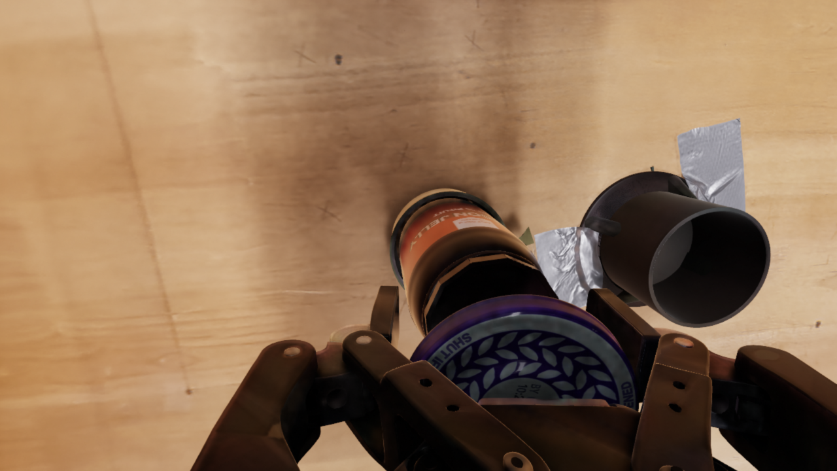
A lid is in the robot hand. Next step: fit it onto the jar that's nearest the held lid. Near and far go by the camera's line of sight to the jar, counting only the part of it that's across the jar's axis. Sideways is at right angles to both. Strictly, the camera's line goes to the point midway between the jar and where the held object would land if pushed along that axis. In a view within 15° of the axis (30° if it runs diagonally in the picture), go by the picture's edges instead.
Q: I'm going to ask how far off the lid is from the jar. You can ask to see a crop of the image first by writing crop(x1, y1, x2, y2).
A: crop(330, 101, 700, 471)
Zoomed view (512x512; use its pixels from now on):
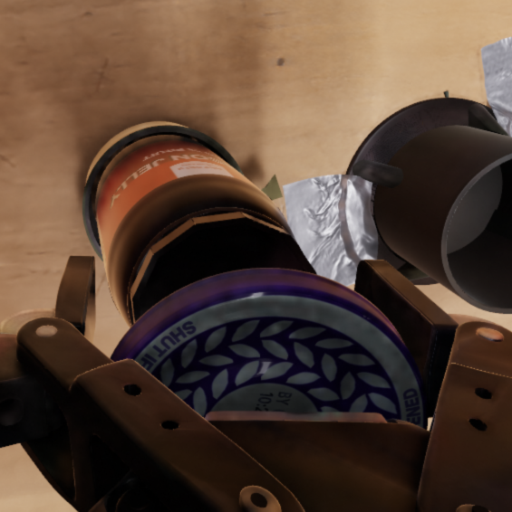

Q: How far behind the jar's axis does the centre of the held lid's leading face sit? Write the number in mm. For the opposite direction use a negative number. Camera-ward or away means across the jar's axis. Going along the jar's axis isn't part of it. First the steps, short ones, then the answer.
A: Leading end at [255, 411], jar at [227, 309]
Gap along the axis ≈ 59.8 mm
Pushed straight on, it lands at [195, 294]
Its miss has a component of 28.7 px toward the viewer
Scale that way ≈ 2.89 px/mm
Offset = 28.7 / 2.89 = 9.9 mm
Answer: -9.9

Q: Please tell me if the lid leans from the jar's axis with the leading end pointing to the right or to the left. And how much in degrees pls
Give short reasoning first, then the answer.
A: Leading end at [255, 411]
10 mm back along its center line: [266, 444]
If it were straight, that would be at [271, 442]
The difference has a component of 5.1 px to the left
At about 5.11 px/mm, that's 5.1 / 5.11 = 1.0 mm
Its back end leans asin(1.0 / 10) = 6° that way, so its leading end points to the right
Answer: Right, 6°

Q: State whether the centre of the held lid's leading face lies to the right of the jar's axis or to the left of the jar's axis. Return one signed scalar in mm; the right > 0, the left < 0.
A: -6.5

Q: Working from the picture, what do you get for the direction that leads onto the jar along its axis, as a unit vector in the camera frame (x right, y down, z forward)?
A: [-0.09, -0.24, 0.97]

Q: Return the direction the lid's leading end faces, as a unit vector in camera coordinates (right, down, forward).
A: [0.00, -0.28, 0.96]
